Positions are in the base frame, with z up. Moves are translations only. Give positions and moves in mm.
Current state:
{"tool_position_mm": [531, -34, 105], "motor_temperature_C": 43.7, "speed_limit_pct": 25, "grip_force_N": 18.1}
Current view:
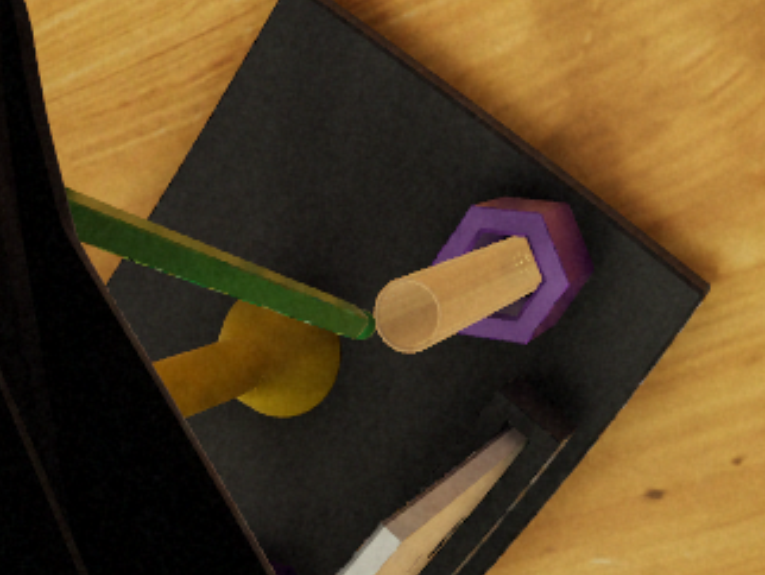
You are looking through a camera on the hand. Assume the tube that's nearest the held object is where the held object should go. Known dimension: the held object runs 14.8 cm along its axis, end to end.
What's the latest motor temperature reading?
43.7 C
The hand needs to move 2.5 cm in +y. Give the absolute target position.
[531, -9, 105]
